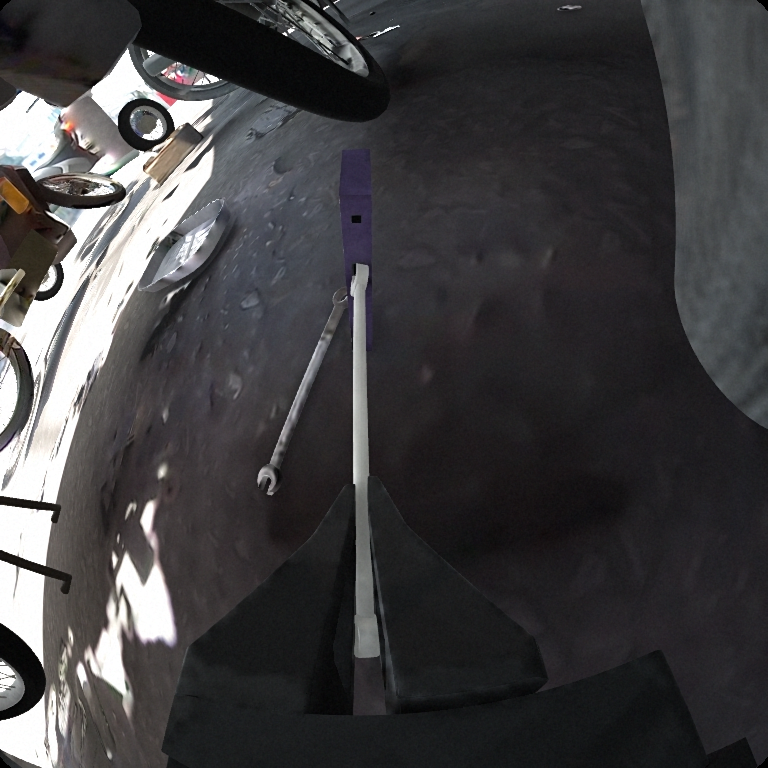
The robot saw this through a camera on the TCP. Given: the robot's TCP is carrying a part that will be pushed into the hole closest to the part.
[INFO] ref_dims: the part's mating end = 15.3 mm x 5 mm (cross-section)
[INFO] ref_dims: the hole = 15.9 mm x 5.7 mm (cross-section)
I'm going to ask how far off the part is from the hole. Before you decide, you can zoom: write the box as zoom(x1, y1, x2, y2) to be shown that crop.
zoom(270, 200, 430, 360)
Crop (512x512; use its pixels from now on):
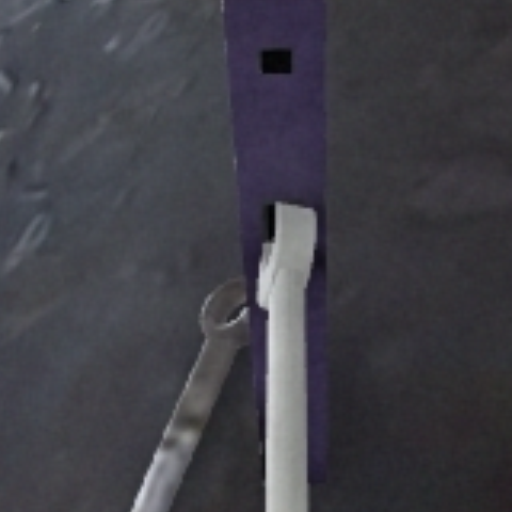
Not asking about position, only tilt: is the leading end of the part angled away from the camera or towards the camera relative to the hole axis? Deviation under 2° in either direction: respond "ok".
Away
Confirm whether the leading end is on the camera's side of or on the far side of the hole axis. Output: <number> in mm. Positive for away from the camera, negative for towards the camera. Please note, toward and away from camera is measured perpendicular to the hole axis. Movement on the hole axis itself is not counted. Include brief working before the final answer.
Leading end at (286, 225), hole at (283, 240)
Gap along the axis ≈ 1.0 mm
Pushed straight in, it lands at (286, 220)
Its miss has a component of 20.7 px towards the camera
Scale that way ≈ 4.57 px/mm
Offset = 20.7 / 4.57 = 4.5 mm
Answer: -4.5
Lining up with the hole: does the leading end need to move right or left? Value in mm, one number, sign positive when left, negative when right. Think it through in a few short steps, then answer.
Leading end at (286, 225), hole at (283, 240)
Gap along the axis ≈ 1.0 mm
Pushed straight in, it lands at (286, 220)
Its miss has a component of 2.5 px right
Scale that way ≈ 6.72 px/mm
Offset = 2.5 / 6.72 = 0.4 mm
Answer: 0.4
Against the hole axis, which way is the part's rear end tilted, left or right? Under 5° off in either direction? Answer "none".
none
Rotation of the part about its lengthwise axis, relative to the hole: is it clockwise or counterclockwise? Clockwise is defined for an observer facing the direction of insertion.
Clockwise
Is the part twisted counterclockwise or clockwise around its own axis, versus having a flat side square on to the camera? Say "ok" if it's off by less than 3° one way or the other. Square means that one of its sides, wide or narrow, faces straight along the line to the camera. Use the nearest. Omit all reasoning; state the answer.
Clockwise
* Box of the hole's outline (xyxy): [262, 203, 303, 276]
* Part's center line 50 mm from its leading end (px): (286, 487)
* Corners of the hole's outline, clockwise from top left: (262, 204), (302, 203), (303, 274), (267, 276)
